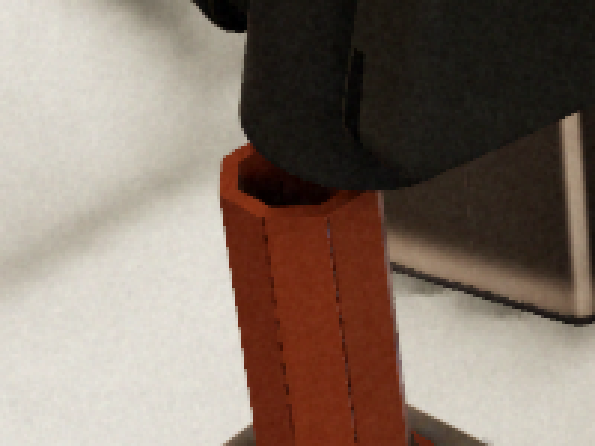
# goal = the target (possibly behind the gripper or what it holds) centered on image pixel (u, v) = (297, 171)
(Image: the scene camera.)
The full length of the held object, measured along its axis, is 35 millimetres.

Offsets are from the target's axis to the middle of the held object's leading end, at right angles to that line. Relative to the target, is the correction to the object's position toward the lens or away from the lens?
Away from the lens
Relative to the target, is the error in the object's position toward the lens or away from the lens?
Toward the lens
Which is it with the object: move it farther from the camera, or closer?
Move it farther from the camera, 6.2 mm.
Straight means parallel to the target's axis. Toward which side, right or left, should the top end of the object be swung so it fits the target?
left
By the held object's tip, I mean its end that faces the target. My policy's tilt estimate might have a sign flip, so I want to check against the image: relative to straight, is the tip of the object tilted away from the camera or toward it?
The tip is tilted away from the camera.
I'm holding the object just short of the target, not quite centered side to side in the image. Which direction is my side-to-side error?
Rightward.
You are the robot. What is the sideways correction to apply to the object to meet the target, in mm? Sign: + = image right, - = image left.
-4.6 mm
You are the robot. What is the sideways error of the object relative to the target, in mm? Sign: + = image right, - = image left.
+4.6 mm
